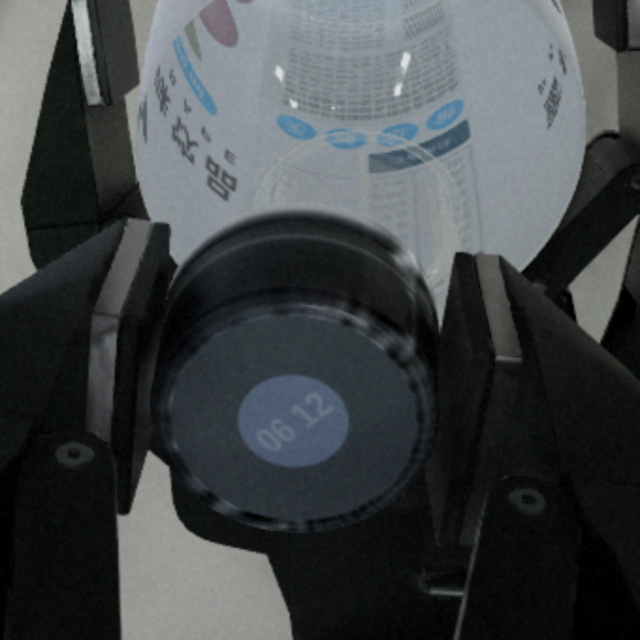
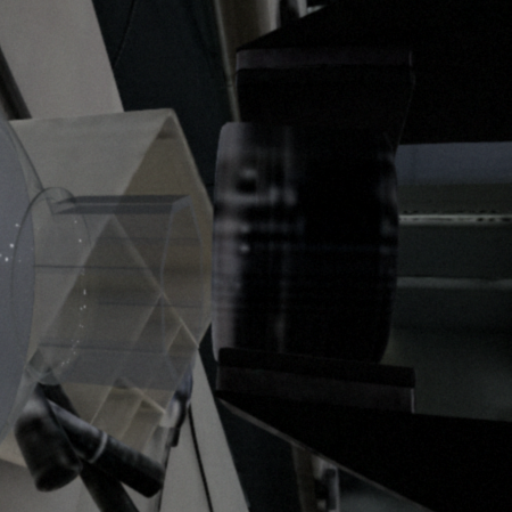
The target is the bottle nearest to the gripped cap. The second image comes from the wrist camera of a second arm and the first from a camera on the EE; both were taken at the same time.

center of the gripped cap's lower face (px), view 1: [301, 324]
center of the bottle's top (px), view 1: [357, 308]
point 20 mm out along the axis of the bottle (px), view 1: [356, 418]
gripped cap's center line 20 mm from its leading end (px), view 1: [294, 422]
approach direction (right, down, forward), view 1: [0.05, -0.56, 0.83]
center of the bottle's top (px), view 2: [184, 289]
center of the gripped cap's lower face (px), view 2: [220, 243]
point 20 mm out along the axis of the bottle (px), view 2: [343, 294]
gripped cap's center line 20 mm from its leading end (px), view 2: [380, 248]
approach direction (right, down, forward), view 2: [-0.93, -0.01, 0.36]
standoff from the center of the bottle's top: 4.4 mm
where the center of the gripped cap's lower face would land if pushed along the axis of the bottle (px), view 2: [188, 242]
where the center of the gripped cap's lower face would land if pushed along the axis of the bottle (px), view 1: [302, 302]
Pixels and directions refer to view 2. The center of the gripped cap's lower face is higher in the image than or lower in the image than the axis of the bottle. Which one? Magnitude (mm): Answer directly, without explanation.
higher, 6.3 mm
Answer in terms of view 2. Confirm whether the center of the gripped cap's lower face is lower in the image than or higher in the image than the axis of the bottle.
higher
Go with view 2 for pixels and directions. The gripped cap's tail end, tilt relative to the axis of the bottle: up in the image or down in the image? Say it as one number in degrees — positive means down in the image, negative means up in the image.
1
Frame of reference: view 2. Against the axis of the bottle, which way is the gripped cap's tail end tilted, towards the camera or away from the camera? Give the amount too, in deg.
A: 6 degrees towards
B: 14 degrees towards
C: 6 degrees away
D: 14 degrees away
C
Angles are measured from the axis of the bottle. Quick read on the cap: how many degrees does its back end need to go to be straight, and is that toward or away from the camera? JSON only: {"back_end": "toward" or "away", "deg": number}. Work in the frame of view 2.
{"back_end": "toward", "deg": 6}
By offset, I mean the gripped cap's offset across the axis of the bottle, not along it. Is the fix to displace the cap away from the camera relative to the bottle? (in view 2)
No
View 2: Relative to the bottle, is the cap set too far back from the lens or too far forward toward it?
Too far back from the lens, 1.7 mm.
